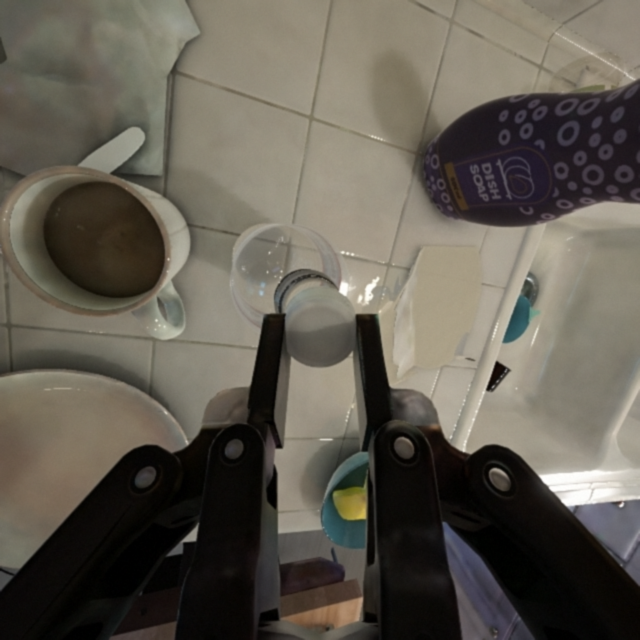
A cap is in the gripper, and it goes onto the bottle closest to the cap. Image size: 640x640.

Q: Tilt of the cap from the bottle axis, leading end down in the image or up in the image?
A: Up
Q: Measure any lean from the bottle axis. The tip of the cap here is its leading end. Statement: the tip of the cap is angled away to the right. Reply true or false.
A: true
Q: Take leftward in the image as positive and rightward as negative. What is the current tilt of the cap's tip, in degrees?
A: -14.8°
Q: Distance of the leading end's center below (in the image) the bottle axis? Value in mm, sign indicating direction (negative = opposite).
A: 1.8
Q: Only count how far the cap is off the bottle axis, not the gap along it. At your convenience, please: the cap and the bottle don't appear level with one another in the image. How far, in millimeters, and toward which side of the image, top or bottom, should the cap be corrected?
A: Toward the top, 1.8 mm
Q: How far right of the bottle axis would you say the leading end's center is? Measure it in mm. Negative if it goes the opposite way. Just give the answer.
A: 0.3
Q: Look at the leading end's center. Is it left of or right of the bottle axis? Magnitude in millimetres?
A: 0.3 mm right
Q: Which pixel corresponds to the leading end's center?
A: (319, 320)
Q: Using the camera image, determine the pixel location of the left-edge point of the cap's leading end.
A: (283, 319)
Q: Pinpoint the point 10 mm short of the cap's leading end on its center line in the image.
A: (319, 332)
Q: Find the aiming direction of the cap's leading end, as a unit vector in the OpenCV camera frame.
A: [0.00, -0.39, 0.92]
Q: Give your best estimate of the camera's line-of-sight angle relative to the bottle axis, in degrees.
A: 21.0
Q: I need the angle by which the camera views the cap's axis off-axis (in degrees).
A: 23.0
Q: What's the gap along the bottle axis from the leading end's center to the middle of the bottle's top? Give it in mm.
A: 7.6 mm
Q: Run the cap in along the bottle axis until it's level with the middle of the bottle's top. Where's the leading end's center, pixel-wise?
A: (314, 314)
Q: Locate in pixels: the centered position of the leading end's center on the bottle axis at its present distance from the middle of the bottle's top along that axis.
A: (318, 315)
